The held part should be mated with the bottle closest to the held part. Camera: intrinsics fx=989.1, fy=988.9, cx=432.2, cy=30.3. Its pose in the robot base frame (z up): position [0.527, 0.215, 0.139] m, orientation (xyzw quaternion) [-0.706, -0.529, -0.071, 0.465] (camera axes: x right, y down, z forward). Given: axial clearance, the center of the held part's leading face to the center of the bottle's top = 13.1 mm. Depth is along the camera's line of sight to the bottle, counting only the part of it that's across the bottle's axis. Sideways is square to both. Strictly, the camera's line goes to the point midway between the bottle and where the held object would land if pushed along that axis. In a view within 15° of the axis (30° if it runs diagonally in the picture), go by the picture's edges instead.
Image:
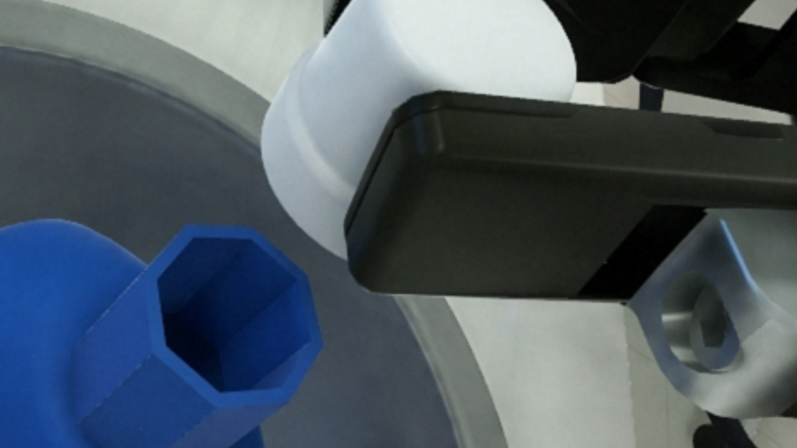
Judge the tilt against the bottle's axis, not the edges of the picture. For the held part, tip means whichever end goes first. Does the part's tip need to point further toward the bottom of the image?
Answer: No
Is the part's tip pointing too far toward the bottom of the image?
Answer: Yes
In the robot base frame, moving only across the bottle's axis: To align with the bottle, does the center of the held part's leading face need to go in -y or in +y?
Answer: -y
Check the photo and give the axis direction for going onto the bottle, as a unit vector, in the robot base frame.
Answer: [0.00, 0.00, -1.00]
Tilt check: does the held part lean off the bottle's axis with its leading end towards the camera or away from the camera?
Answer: away
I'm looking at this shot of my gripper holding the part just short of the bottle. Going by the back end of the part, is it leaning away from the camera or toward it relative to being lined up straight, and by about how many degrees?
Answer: Toward the camera, 5°
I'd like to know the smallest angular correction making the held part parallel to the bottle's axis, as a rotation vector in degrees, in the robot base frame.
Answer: [-8, 6, 0]
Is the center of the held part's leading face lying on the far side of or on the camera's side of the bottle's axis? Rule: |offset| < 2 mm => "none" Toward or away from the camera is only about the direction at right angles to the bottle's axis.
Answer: far side
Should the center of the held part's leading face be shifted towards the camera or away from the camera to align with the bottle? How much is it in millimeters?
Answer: towards, 14.7 mm
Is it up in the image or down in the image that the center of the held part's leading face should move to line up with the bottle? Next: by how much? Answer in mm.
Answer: down, 1.5 mm
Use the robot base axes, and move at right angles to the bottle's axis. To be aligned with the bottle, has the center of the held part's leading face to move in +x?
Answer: yes
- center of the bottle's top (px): (236, 310)
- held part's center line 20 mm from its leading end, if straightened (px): (495, 59)
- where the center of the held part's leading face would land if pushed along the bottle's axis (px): (309, 227)
